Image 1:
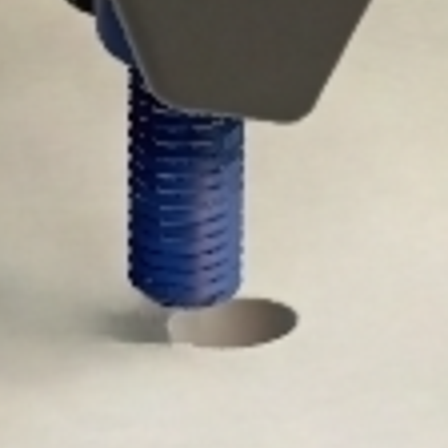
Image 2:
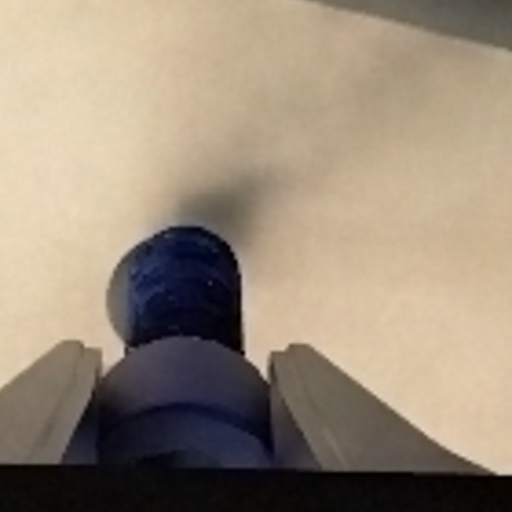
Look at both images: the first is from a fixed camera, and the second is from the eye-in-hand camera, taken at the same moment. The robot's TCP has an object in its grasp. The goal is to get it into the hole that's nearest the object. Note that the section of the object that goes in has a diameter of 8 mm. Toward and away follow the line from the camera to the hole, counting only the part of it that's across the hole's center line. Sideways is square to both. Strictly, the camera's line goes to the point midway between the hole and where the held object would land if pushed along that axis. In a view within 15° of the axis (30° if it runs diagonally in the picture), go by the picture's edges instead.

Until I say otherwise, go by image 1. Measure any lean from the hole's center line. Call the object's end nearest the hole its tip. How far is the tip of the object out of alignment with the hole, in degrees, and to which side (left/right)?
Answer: 4 degrees, left

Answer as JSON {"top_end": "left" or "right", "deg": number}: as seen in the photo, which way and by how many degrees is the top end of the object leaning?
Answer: {"top_end": "right", "deg": 4}

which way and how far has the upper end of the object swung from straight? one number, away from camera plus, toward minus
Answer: -11°

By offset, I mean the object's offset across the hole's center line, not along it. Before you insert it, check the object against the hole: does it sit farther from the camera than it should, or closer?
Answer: Closer
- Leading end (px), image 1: x=184, y=280
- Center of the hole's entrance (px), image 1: x=232, y=321
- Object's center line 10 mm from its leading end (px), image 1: x=186, y=157
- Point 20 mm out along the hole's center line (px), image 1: x=213, y=53
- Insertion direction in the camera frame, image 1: [0.06, 0.90, 0.42]
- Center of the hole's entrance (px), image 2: x=169, y=295
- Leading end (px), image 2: x=184, y=276
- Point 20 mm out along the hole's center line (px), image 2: x=229, y=451
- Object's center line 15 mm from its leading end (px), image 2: x=184, y=389
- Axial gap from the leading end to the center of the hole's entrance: 4 mm
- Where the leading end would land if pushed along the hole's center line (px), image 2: x=174, y=250
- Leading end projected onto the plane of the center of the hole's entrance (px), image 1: x=188, y=330

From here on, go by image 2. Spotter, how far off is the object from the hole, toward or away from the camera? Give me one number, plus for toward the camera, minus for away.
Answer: +3 mm
